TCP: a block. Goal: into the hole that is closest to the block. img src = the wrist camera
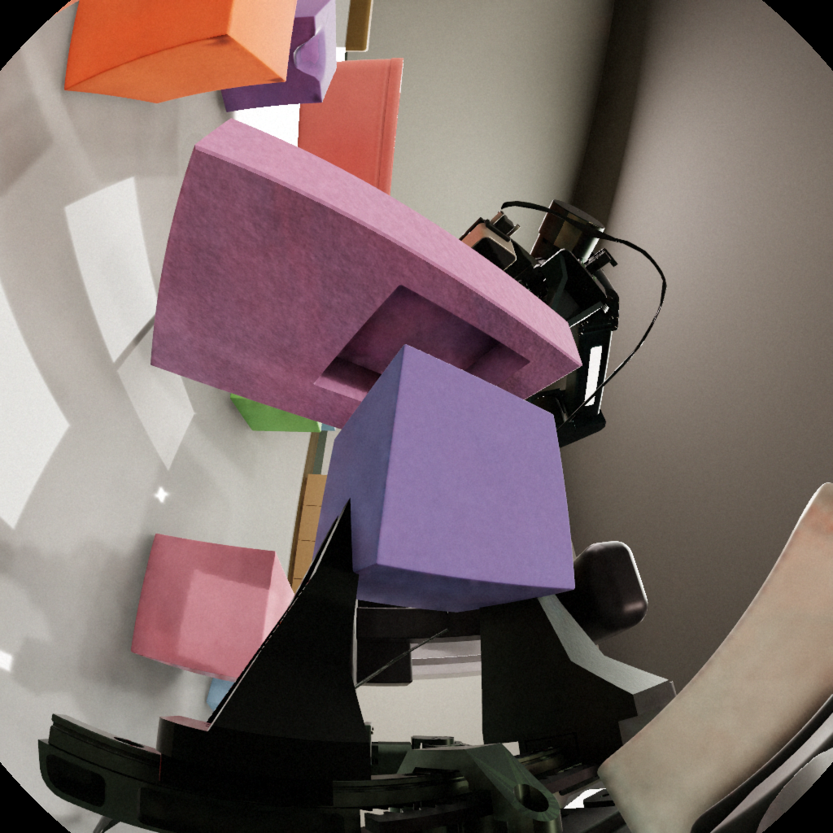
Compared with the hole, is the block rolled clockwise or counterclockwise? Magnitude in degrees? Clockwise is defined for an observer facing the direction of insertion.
Counterclockwise, 8 degrees

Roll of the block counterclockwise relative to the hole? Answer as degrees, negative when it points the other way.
+8

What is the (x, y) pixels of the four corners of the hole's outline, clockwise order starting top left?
(400, 284), (533, 362), (432, 427), (313, 384)

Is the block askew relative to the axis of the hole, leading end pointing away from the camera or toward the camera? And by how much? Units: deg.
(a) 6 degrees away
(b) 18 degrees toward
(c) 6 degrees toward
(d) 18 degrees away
a

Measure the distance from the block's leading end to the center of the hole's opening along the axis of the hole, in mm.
25.8 mm

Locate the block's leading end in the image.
(439, 428)

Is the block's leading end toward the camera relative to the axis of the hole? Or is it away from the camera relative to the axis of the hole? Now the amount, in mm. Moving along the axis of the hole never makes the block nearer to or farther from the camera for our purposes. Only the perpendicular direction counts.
Toward, 0.6 mm

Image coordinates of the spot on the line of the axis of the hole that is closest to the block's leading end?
(422, 429)

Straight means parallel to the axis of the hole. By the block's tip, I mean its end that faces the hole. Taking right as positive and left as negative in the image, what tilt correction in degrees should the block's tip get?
-4°

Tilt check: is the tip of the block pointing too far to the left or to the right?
right

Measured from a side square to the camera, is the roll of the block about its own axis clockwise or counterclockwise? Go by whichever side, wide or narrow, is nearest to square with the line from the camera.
Clockwise

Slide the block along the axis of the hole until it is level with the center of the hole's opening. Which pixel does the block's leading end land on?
(436, 371)

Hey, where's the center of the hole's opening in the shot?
(420, 372)

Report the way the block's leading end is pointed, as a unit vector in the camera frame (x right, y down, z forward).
[0.06, -0.81, 0.59]

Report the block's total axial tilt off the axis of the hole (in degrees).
7 degrees
